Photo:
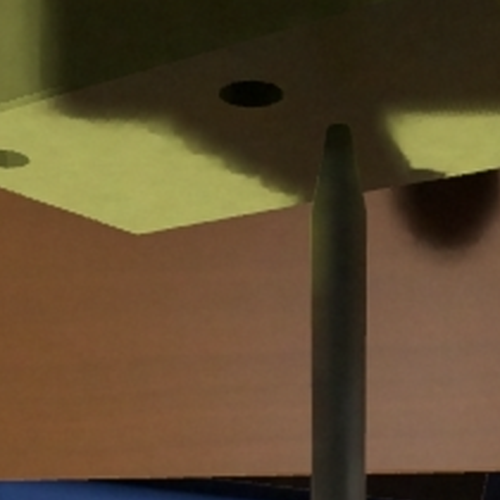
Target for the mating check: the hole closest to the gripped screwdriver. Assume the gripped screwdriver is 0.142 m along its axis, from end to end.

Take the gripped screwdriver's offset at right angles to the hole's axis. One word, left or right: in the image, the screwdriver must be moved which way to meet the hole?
left

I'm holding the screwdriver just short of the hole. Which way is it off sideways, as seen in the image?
Right.
